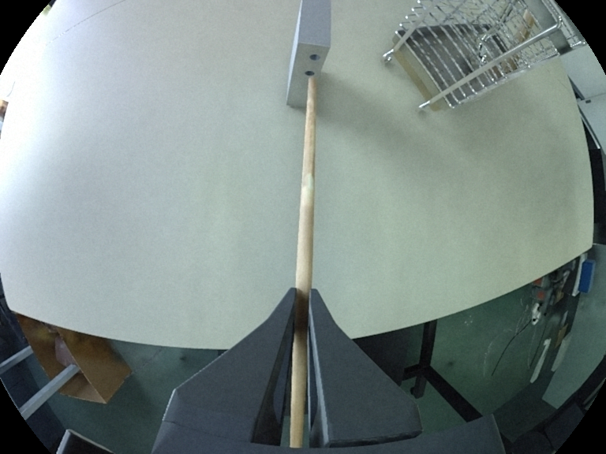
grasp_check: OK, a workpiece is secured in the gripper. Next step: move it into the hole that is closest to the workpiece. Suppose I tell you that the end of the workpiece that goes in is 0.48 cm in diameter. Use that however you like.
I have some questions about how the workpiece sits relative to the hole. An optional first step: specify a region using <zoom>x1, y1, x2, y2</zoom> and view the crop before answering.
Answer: <zoom>260, 30, 360, 130</zoom>
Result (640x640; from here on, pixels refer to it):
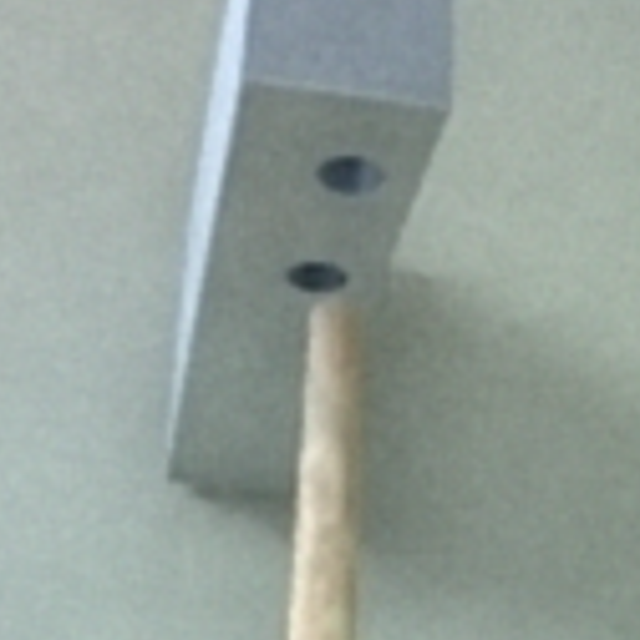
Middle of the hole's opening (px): (317, 277)
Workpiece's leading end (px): (336, 312)
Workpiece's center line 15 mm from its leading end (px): (331, 442)
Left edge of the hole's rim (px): (286, 276)
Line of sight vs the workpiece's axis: 51°
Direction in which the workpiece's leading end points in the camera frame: [0.04, -1.00, 0.05]
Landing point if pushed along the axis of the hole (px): (338, 266)
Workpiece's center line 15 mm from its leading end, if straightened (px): (328, 451)
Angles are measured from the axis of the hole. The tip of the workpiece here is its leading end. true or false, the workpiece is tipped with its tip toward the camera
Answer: false
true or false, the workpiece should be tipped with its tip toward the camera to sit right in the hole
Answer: true
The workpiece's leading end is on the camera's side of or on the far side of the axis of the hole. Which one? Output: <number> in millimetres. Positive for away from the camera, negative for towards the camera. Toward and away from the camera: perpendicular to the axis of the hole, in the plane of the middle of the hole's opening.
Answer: -2.1
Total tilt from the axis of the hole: 6°
